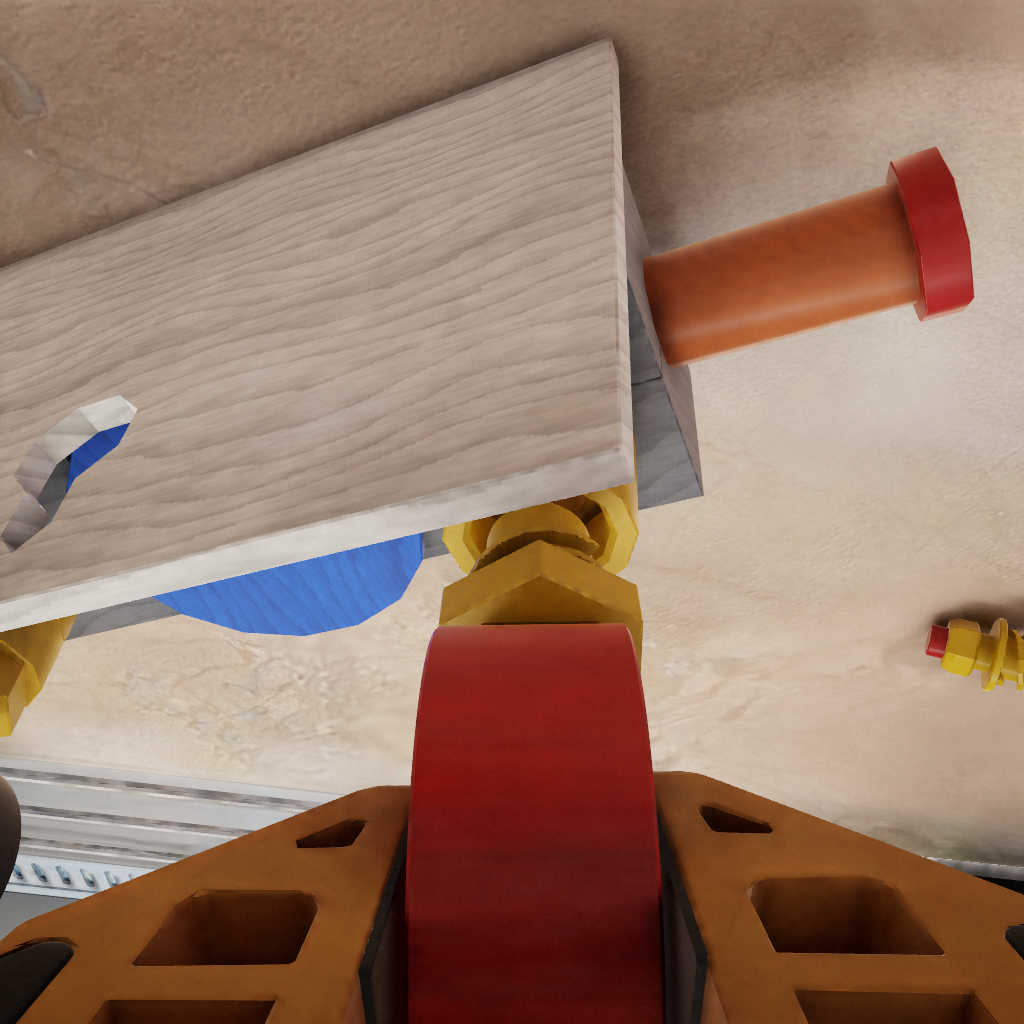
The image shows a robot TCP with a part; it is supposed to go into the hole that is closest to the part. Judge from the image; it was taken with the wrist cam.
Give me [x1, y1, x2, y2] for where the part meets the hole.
[190, 310, 820, 940]
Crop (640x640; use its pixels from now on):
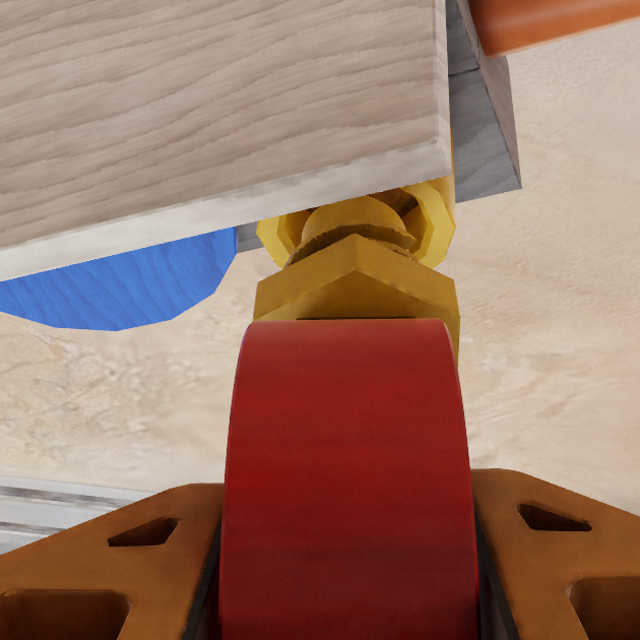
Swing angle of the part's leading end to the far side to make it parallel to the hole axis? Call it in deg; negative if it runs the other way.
-14
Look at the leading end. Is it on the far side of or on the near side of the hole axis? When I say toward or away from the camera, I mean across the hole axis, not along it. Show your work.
Leading end at [354, 233], hole at [354, 231]
Gap along the axis ≈ 4.2 mm
Pushed straight in, it lands at [355, 213]
Its miss has a component of 17.9 px to the near side
Scale that way ≈ 4.71 px/mm
Offset = 17.9 / 4.71 = 3.8 mm
=> Near side
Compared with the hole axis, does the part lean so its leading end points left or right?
Left
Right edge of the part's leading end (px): [404, 235]
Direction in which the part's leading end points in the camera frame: [0.01, -0.51, 0.86]
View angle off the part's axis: 32°
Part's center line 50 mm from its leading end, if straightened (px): [334, 569]
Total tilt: 15°
